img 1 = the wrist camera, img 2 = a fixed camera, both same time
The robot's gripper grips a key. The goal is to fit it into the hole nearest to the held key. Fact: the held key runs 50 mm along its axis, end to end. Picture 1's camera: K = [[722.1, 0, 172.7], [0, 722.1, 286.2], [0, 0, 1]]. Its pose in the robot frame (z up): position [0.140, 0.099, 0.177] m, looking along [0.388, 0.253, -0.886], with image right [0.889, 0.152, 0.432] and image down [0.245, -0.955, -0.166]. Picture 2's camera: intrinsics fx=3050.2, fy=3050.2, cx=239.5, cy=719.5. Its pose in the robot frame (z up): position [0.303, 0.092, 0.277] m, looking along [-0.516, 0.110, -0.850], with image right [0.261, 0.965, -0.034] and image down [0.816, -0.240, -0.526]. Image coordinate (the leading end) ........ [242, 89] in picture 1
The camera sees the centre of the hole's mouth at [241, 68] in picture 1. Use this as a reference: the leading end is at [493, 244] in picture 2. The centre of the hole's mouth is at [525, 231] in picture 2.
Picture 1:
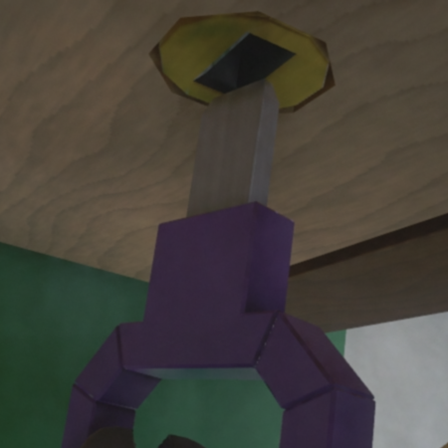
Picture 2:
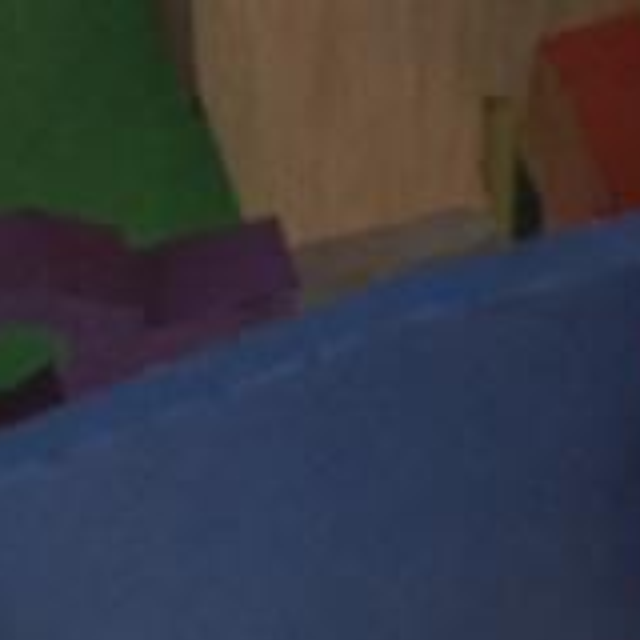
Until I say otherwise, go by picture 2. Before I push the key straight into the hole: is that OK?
Not yet. Roll the key 16 degrees counterclockwise, as seen from its rear end. Then slide it straight in.
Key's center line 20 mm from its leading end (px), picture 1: [217, 266]
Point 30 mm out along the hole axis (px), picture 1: [199, 338]
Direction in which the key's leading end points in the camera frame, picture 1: [0.15, -0.96, 0.25]
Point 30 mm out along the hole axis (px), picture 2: [107, 333]
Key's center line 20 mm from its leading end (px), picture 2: [215, 310]
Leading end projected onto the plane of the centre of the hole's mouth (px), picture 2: [527, 235]
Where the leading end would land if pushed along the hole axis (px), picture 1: [245, 69]
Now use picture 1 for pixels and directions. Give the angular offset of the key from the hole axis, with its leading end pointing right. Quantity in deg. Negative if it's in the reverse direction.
-1
